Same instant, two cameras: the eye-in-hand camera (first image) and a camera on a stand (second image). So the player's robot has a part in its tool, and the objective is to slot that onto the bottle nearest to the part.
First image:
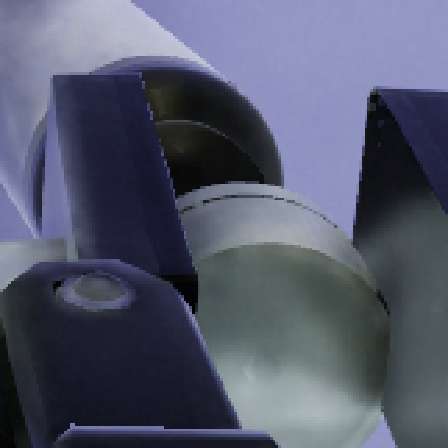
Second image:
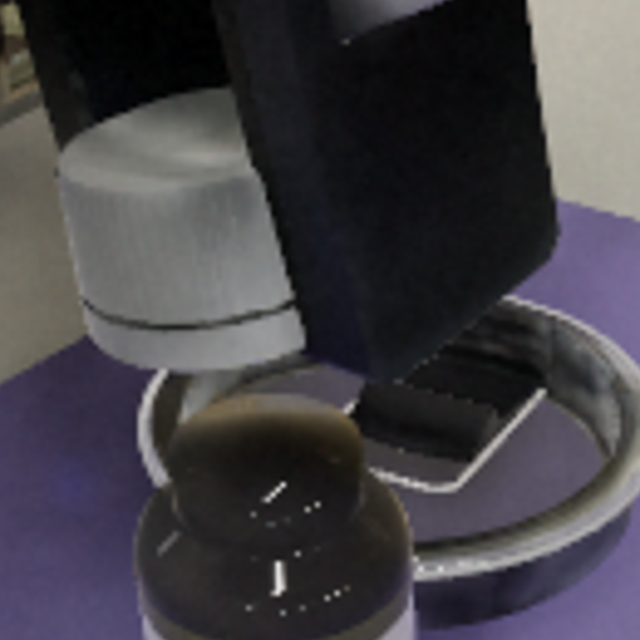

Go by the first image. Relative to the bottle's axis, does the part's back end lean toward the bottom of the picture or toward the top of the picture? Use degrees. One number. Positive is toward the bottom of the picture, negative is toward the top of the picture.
3
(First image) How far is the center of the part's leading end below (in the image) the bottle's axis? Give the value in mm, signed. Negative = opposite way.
3.1
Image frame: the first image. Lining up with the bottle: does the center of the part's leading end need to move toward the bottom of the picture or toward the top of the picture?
up
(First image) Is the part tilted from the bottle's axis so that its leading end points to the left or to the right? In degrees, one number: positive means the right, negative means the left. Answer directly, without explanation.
6
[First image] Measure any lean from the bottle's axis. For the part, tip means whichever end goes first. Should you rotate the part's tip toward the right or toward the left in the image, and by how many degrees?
Toward the left, 6°
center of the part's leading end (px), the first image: (234, 304)
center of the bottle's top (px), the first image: (183, 219)
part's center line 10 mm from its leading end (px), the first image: (255, 352)
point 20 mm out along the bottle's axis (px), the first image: (244, 289)
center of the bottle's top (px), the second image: (264, 445)
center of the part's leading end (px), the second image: (231, 301)
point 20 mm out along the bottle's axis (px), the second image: (251, 219)
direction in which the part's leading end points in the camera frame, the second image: [0.05, 0.89, 0.45]
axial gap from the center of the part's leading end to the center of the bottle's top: 14.7 mm
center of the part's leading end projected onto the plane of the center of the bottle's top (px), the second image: (243, 464)
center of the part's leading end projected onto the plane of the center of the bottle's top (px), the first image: (191, 252)
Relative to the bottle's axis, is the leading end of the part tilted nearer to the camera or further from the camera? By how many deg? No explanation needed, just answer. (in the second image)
nearer, 2°
